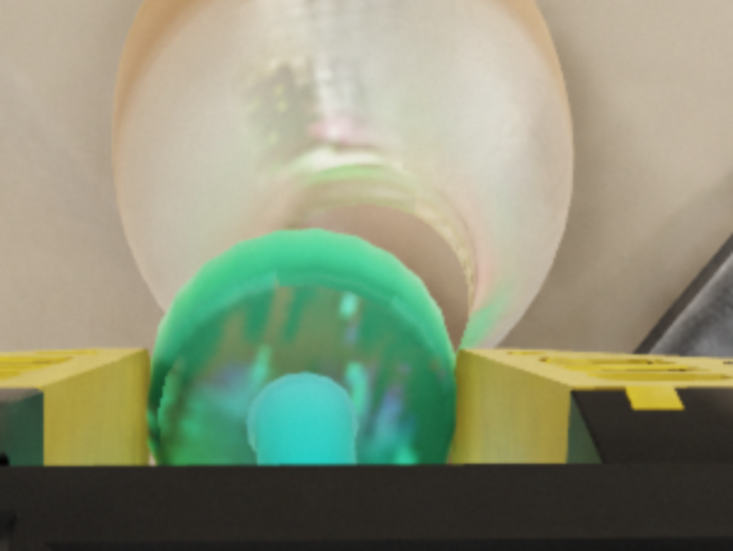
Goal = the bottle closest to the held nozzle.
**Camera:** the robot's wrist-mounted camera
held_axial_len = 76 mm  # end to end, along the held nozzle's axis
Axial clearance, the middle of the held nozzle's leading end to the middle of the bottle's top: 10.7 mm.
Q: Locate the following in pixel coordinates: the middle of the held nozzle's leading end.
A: (302, 369)

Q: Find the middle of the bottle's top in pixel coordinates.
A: (363, 306)

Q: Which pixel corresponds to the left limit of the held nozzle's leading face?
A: (151, 385)

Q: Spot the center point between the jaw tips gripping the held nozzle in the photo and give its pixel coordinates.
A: (302, 411)

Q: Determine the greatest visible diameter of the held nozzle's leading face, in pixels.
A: 303 px

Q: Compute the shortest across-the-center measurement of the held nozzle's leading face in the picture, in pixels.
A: 280 px

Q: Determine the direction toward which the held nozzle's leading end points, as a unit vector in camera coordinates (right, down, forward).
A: [-0.09, -0.19, 0.98]

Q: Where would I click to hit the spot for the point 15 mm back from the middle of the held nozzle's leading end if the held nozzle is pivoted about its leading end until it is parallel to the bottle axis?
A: (306, 434)

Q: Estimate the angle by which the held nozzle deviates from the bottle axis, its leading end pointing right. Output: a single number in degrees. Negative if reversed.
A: +1

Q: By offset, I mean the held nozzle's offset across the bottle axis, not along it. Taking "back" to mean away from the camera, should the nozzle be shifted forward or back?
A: forward

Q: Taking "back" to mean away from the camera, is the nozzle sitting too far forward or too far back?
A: too far back
